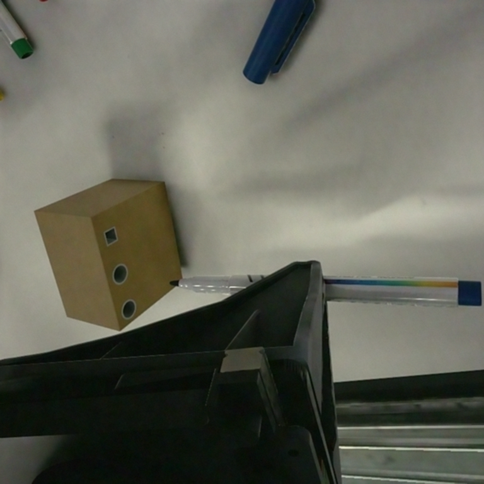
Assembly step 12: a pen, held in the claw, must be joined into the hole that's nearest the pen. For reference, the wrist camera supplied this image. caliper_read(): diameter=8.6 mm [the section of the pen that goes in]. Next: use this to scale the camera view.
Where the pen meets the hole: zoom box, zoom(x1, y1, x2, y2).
zoom(80, 210, 250, 380)
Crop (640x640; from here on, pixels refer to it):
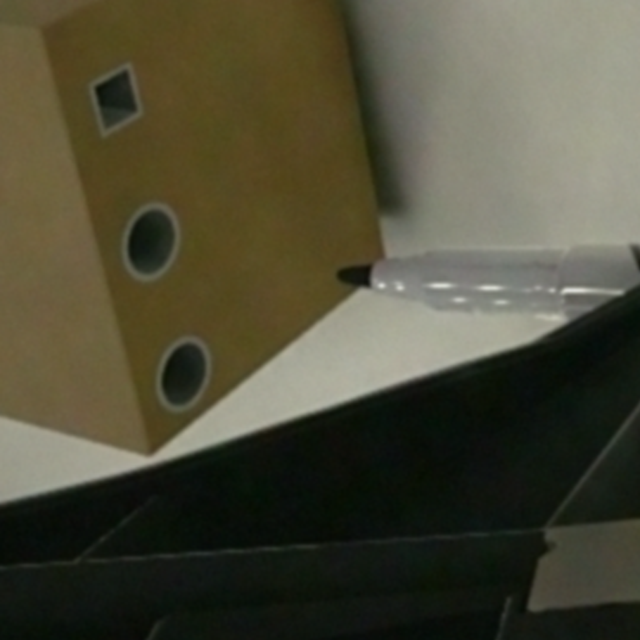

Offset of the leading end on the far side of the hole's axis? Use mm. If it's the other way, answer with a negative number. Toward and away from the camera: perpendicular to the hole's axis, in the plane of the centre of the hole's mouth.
2.1

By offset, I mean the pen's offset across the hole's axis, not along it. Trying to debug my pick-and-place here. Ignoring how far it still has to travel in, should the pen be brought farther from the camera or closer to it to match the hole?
Closer

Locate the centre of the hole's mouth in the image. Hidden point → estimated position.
[151, 241]

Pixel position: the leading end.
[336, 275]

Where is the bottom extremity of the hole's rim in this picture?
[144, 274]

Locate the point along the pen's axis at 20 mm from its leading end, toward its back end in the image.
[465, 279]

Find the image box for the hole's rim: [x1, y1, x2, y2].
[127, 209, 175, 274]

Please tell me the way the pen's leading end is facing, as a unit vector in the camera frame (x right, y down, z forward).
[-0.88, 0.02, 0.47]

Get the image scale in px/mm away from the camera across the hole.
5.1

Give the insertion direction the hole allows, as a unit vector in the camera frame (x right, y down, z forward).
[-0.87, -0.11, 0.48]

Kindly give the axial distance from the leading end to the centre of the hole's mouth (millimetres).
30.8

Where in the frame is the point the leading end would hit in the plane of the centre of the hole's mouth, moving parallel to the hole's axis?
[162, 242]

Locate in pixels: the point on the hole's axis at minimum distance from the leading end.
[326, 275]
